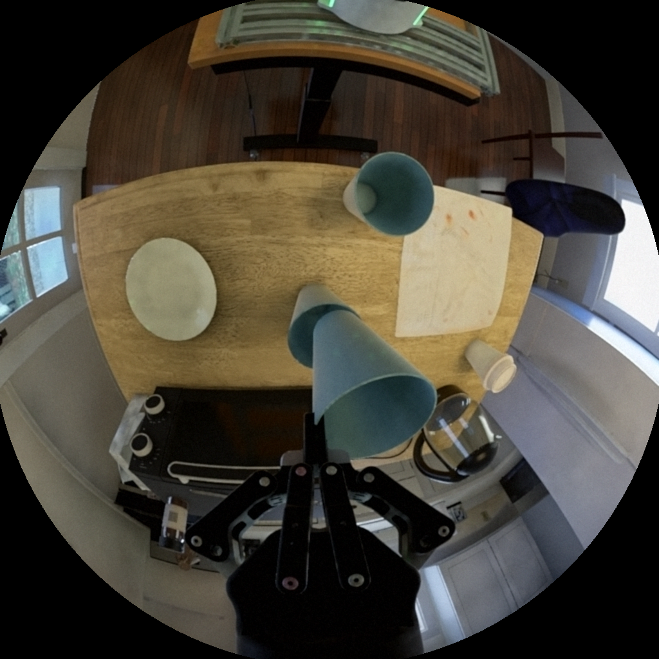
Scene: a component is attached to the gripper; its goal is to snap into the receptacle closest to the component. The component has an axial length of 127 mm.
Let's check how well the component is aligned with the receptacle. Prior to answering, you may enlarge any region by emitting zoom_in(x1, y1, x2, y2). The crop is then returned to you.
zoom_in(220, 180, 440, 400)
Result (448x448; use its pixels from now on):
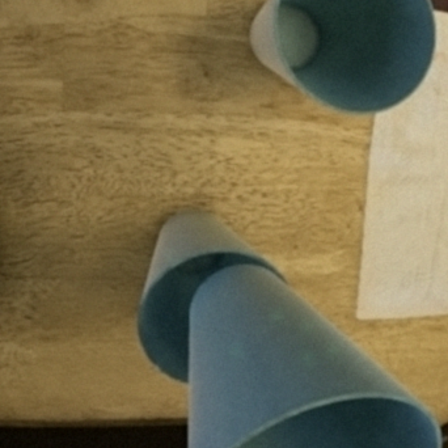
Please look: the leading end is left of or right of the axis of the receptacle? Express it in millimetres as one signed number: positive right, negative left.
13.4
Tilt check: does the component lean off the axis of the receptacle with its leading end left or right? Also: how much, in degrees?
left, 1 degree
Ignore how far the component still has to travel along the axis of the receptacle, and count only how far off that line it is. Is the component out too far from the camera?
No
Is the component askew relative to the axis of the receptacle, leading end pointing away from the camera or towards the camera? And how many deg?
0 degrees
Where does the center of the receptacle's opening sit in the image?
(218, 324)
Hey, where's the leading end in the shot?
(239, 308)
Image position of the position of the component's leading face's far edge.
(251, 345)
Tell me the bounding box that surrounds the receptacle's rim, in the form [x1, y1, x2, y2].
[141, 253, 292, 385]
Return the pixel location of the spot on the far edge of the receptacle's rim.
(239, 380)
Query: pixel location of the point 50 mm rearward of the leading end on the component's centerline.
(263, 363)
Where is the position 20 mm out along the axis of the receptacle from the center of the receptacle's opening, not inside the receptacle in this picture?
(224, 344)
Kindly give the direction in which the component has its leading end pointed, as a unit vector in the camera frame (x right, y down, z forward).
[-0.19, -0.48, 0.86]
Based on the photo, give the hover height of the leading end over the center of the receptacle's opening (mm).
3.1 mm
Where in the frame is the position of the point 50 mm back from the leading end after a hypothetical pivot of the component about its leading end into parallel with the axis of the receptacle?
(261, 363)
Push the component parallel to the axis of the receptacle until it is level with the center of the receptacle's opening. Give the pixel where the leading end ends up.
(237, 305)
